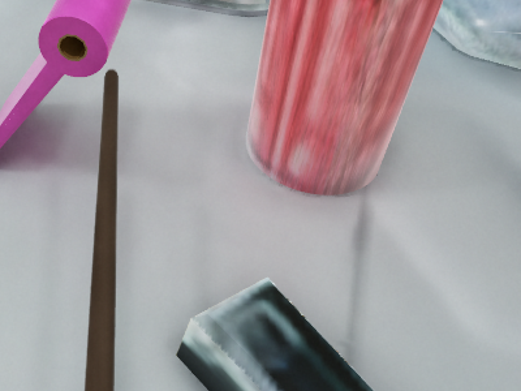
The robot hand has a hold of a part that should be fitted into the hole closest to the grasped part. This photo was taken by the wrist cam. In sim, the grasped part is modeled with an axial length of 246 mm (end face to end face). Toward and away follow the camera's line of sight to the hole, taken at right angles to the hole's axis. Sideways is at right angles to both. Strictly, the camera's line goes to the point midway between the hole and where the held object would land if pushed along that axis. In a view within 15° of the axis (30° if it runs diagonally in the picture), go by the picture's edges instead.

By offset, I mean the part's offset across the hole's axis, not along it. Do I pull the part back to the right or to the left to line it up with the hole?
left

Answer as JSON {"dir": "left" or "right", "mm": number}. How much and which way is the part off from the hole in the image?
{"dir": "right", "mm": 13.2}

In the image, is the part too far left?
No

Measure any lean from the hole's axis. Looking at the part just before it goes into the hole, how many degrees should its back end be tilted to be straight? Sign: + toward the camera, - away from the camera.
+2°

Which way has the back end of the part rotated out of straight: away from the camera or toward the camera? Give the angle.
Away from the camera, 2°

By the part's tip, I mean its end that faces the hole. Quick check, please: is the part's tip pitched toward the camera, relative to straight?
Yes

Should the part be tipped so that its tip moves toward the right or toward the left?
Its tip should move toward the right.

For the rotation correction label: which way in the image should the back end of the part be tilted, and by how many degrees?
Left, 13°

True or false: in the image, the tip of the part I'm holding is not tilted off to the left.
False
